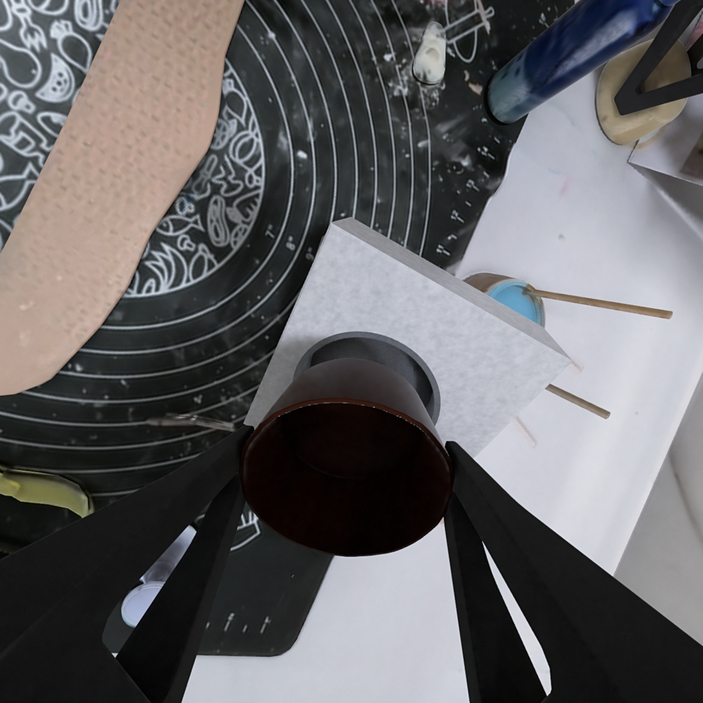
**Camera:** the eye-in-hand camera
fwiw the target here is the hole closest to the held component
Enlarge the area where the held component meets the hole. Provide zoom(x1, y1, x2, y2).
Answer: zoom(220, 260, 490, 530)
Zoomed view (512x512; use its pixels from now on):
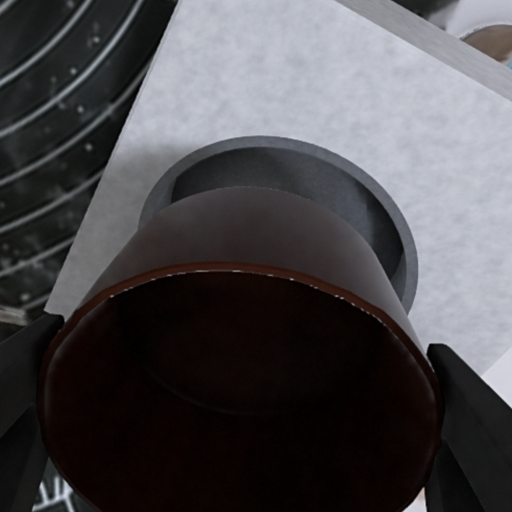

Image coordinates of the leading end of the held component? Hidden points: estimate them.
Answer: [249, 306]

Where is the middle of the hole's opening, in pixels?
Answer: [271, 267]

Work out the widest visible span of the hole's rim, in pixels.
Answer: 264

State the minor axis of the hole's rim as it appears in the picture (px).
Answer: 217

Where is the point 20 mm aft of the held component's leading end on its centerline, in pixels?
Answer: [242, 378]

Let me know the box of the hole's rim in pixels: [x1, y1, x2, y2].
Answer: [147, 146, 406, 369]

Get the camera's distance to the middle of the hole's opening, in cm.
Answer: 14.6 cm

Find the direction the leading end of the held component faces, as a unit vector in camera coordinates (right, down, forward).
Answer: [0.07, -0.43, 0.90]

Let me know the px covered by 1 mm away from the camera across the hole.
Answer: 3.5

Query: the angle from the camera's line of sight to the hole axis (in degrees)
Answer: 35

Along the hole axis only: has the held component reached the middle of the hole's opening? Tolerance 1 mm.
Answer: No

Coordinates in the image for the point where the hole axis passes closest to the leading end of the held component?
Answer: [253, 322]

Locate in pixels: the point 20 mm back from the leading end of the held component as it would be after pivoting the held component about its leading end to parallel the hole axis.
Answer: [225, 377]

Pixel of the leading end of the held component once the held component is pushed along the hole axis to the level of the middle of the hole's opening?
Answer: [267, 253]

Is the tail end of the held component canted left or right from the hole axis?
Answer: Right

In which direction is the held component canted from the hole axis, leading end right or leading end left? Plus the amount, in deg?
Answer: 8° left

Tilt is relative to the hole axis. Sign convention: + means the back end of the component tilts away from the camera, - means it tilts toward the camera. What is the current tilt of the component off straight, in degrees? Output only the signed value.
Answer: -2

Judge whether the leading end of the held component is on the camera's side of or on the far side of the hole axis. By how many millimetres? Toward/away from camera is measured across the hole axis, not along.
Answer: 3.5 mm to the camera's side

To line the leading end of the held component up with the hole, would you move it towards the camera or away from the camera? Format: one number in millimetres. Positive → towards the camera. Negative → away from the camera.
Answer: -3.5

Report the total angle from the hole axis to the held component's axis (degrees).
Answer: 8
